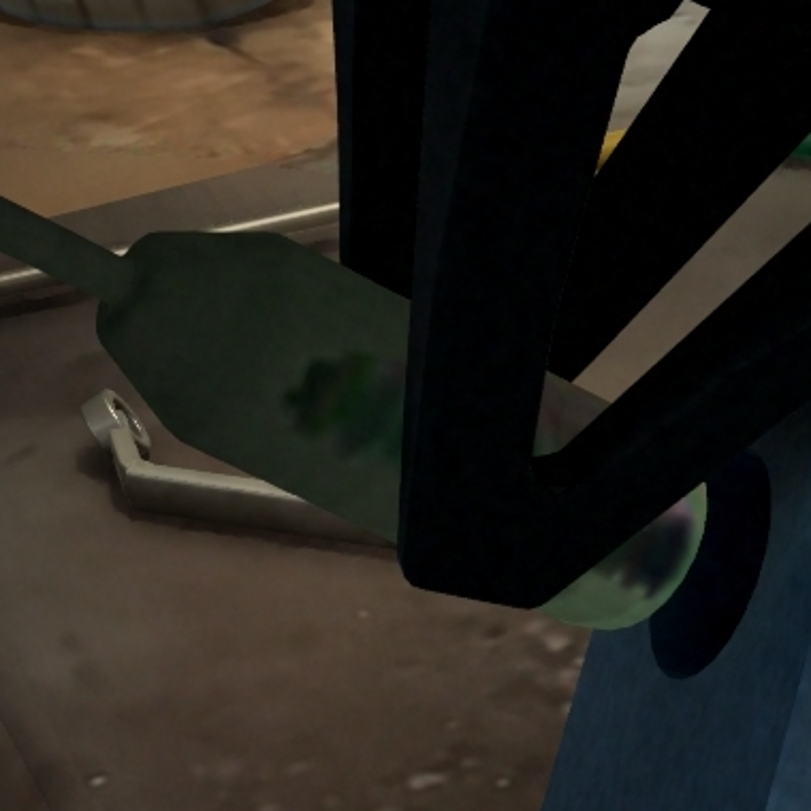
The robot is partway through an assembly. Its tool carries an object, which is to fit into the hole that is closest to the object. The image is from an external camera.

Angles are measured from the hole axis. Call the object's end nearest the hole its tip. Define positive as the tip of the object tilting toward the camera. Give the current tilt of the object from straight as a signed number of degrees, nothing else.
-15
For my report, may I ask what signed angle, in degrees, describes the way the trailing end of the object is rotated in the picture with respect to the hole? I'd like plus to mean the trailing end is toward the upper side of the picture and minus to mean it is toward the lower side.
+6°
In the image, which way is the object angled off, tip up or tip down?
Tip down
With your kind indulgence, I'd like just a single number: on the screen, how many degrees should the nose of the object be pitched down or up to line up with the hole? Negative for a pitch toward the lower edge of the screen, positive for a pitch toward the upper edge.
+6°
